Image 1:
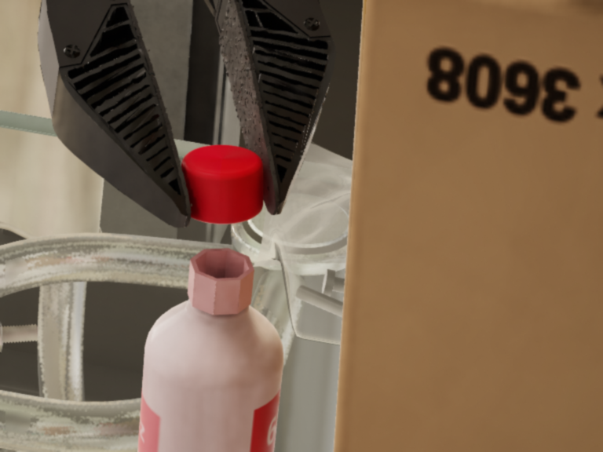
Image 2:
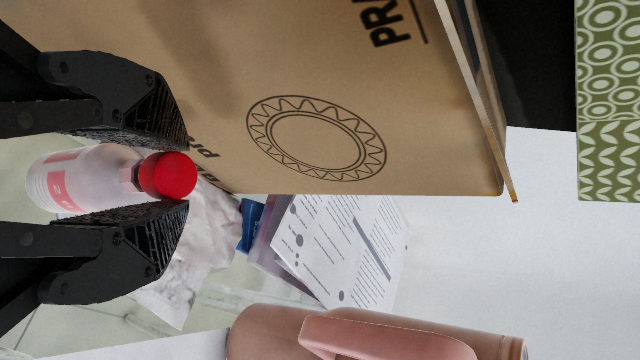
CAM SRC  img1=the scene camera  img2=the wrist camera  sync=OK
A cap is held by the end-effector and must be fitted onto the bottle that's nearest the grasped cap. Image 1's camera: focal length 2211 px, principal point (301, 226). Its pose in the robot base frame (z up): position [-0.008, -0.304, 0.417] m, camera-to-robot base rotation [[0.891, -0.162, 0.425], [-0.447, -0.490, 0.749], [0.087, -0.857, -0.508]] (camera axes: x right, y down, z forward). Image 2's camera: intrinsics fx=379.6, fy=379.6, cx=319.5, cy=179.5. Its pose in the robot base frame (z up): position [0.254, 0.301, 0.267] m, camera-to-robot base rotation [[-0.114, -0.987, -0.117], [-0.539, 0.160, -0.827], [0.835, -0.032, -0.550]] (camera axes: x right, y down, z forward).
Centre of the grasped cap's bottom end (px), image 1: (221, 208)
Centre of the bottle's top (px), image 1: (222, 264)
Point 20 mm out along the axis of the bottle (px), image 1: (227, 205)
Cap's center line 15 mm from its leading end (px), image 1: (222, 160)
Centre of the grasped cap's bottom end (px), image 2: (161, 175)
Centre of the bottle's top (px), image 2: (147, 175)
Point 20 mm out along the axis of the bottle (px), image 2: (170, 174)
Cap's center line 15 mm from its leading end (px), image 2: (177, 175)
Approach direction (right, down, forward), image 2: [-0.83, 0.03, 0.55]
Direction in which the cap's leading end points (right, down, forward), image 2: [-0.77, 0.01, 0.63]
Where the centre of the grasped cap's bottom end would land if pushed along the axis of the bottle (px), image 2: (141, 177)
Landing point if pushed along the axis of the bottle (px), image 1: (217, 258)
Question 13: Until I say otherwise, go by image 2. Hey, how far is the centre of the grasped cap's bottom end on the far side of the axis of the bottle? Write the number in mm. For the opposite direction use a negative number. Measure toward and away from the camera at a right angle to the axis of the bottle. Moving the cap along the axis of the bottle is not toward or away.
-3
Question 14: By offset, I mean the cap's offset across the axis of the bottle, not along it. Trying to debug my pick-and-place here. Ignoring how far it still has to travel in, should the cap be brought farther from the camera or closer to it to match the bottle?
Farther
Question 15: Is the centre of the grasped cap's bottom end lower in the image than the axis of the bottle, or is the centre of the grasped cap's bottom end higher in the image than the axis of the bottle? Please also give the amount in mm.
0 mm
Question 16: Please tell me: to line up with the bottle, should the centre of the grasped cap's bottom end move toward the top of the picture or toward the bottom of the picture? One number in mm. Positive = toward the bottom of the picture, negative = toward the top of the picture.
0
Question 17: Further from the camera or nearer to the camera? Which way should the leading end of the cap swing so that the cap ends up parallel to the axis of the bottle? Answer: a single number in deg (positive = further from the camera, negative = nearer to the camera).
-6
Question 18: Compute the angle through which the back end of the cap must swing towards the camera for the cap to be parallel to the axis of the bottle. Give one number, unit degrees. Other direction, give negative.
-6
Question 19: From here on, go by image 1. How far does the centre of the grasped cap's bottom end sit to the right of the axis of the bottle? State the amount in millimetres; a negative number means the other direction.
-2
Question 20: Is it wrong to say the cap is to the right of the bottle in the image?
Yes
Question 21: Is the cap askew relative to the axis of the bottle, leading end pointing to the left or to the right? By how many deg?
Right, 3°
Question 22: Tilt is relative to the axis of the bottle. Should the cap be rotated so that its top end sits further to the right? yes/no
yes
